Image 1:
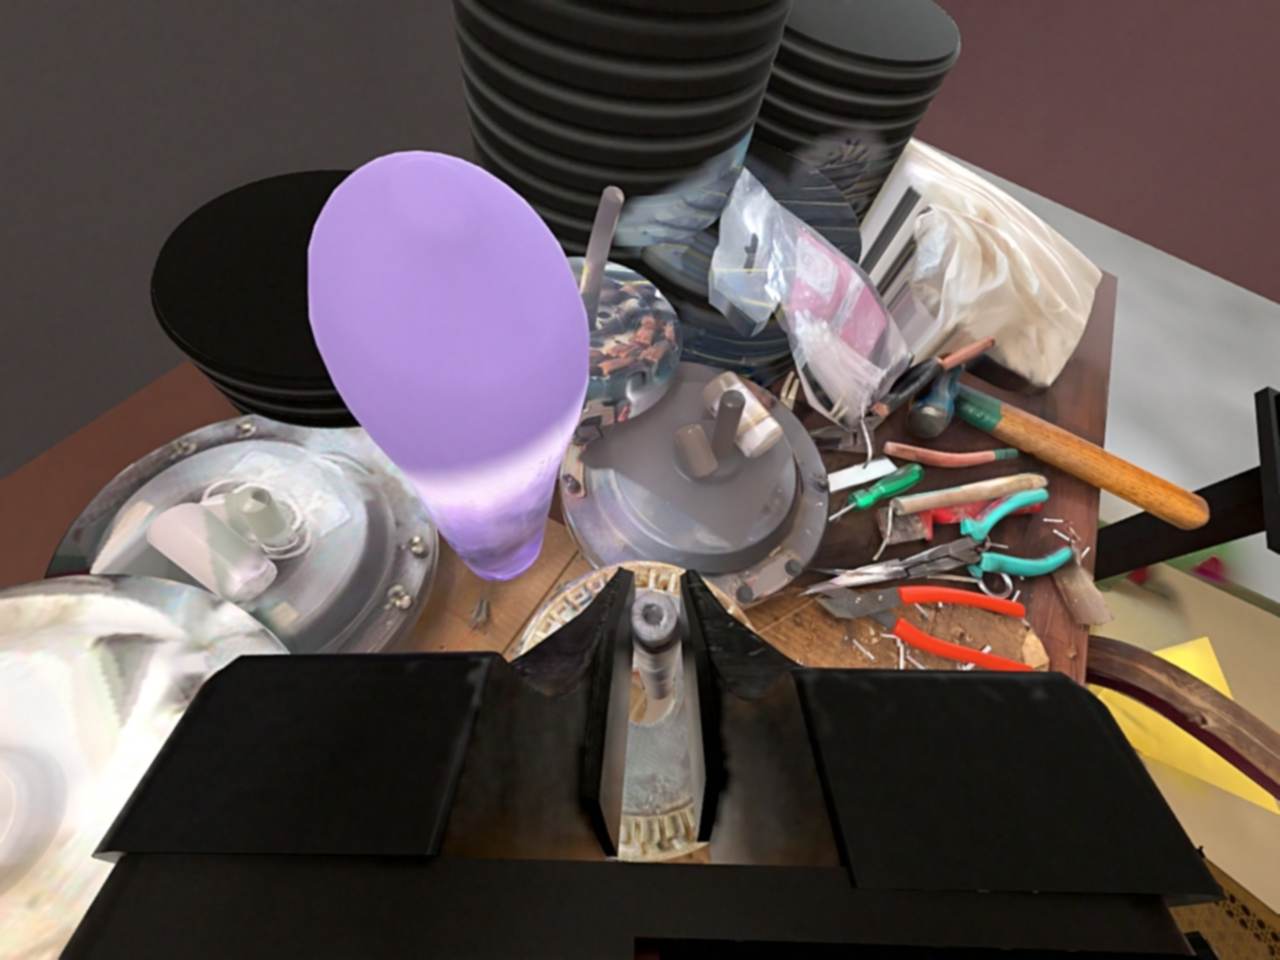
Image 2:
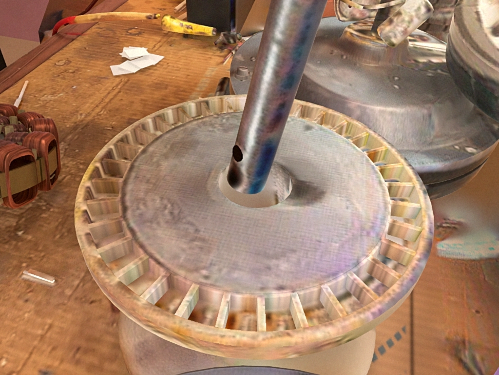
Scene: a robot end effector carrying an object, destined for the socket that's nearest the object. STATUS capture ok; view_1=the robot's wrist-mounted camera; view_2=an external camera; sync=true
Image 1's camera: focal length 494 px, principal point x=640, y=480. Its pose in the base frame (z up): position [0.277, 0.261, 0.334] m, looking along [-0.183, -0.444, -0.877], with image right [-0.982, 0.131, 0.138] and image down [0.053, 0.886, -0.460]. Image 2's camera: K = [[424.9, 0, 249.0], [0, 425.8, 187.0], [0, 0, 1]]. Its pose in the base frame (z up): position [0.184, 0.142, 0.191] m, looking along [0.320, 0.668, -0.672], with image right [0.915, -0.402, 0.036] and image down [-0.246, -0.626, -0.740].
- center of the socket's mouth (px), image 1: x=646, y=692
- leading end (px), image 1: x=657, y=683
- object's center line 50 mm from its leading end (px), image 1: x=656, y=663
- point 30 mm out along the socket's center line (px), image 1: x=657, y=685
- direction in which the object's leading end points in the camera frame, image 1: [0.04, 0.51, 0.86]
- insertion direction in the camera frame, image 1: [-0.14, 0.46, 0.88]
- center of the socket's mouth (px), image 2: x=255, y=181
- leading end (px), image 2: x=245, y=181
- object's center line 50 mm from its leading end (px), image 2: x=284, y=48
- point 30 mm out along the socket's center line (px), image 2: x=259, y=111
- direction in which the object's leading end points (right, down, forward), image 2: [-0.22, 0.72, 0.66]
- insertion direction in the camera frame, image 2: [-0.04, 0.74, 0.67]
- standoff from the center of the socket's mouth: 4.2 mm
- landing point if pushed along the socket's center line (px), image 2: x=245, y=189
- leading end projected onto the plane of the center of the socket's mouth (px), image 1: x=656, y=684
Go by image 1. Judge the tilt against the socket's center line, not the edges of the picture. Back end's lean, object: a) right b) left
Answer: b
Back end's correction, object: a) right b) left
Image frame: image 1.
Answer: a
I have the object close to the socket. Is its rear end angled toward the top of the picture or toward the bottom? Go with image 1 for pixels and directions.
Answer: Top
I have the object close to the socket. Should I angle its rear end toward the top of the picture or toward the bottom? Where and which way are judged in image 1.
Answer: Bottom
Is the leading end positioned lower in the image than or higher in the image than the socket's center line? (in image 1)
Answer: higher
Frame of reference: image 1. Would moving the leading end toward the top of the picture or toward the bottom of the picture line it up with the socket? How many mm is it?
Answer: down, 3.3 mm
